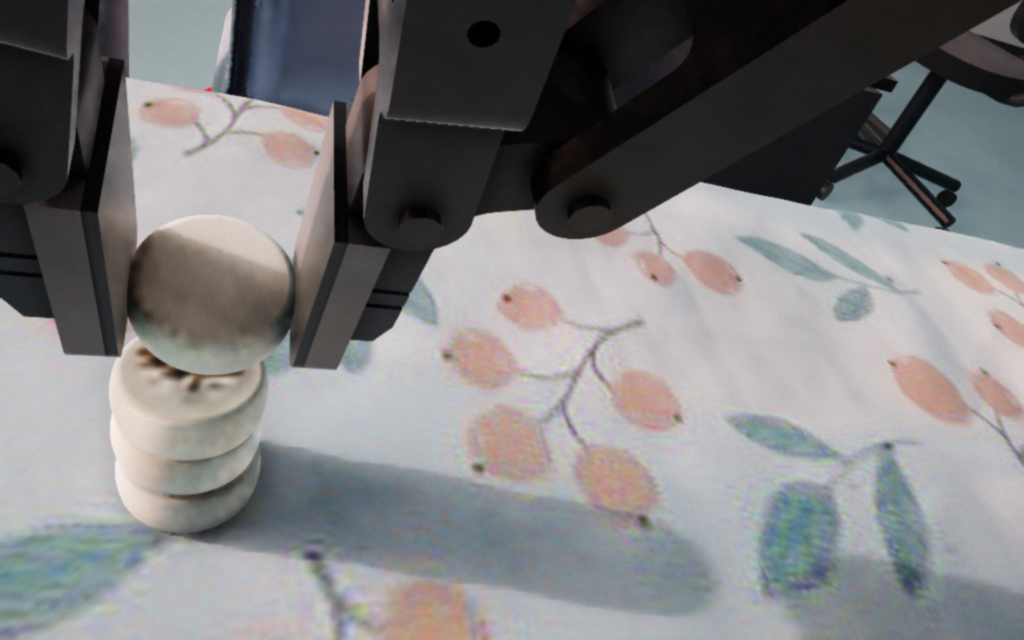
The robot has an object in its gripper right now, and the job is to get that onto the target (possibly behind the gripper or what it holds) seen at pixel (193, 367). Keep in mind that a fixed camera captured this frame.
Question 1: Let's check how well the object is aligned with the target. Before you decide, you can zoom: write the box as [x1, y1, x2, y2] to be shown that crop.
[70, 180, 380, 490]
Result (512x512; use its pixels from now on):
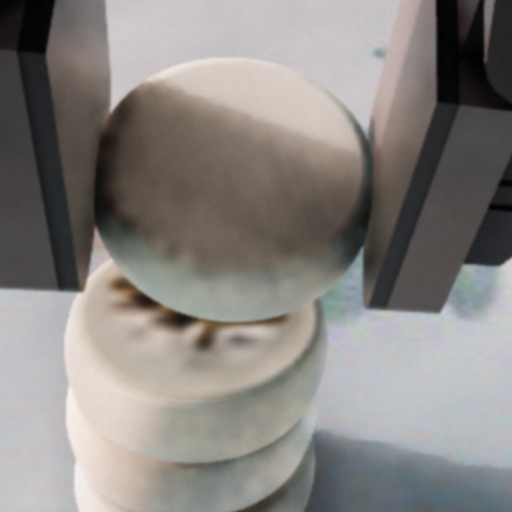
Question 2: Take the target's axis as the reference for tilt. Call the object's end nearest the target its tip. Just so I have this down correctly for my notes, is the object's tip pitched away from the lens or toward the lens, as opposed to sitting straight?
Away
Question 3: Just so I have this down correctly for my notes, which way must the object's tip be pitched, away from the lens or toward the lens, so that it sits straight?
Toward
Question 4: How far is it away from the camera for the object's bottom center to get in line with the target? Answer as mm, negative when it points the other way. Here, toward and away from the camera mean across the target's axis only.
-2
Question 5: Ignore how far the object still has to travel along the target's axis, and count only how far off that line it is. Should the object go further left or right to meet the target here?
left
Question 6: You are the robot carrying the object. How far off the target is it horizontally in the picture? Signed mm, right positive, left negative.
+2 mm
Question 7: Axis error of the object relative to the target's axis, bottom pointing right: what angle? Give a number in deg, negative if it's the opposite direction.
0.0
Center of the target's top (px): (203, 310)
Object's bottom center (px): (236, 214)
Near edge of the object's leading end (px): (228, 327)
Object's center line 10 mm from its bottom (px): (240, 160)
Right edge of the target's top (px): (328, 315)
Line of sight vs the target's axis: 44.0°
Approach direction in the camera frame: [-0.30, 0.73, 0.61]
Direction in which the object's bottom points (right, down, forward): [-0.36, 0.48, 0.80]
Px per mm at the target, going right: 10.8
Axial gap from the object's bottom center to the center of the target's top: 11 mm
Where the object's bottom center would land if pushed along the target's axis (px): (229, 296)
